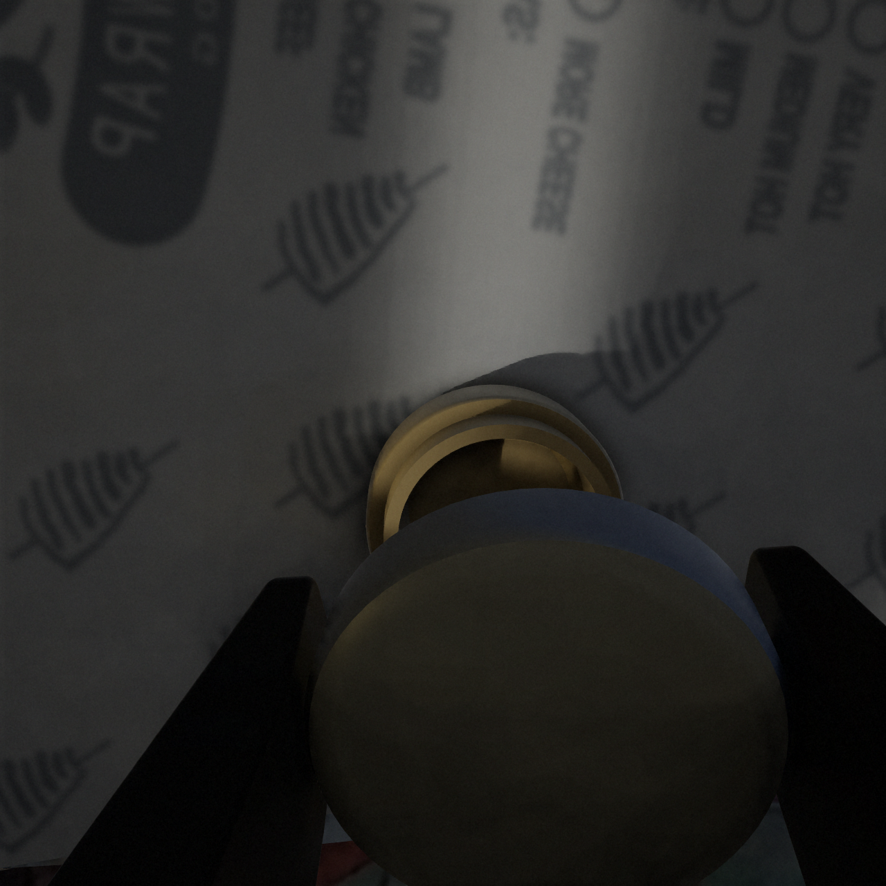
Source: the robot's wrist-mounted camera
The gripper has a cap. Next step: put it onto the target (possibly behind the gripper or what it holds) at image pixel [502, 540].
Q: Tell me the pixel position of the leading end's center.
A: (540, 687)
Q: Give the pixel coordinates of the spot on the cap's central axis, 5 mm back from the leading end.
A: (542, 724)
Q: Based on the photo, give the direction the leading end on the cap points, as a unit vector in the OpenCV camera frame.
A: [0.06, -0.38, 0.92]
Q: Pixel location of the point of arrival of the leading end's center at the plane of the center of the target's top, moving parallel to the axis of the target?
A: (486, 514)
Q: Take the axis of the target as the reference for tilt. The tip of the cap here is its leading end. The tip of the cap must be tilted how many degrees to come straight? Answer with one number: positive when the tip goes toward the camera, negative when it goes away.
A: -6°
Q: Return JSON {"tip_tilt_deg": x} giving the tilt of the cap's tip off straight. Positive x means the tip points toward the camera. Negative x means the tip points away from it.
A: {"tip_tilt_deg": 6}
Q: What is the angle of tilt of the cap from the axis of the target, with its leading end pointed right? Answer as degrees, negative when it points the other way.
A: +9
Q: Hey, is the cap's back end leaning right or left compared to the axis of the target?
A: Left
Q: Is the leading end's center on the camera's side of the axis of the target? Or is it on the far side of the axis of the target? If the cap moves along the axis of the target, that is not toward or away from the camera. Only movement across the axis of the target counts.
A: Camera's side
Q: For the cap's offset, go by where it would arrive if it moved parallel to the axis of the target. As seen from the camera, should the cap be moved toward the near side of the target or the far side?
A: far
